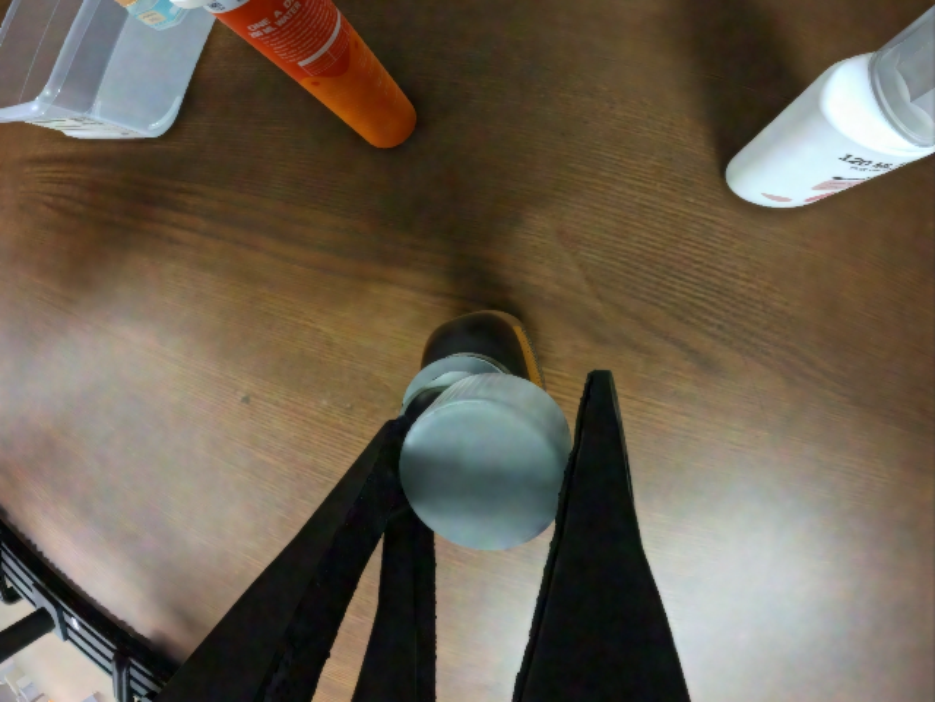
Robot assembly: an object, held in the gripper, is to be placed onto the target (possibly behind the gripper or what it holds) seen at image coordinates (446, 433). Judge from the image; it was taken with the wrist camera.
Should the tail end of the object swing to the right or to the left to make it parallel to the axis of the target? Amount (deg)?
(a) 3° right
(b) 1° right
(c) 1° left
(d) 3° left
a
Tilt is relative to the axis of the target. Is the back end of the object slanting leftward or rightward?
It slants leftward.
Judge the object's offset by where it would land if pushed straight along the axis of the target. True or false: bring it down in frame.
False
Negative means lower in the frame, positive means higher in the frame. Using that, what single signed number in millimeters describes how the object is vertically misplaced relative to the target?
-0.9 mm
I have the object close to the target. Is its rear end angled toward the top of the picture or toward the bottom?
Bottom
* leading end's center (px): (496,445)
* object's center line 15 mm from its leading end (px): (480,478)
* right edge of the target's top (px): (499,435)
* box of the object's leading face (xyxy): [424, 372, 572, 510]
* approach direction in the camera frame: [0.18, -0.08, 0.98]
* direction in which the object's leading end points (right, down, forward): [0.24, -0.19, 0.95]
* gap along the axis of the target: 4.3 mm
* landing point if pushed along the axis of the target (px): (499,439)
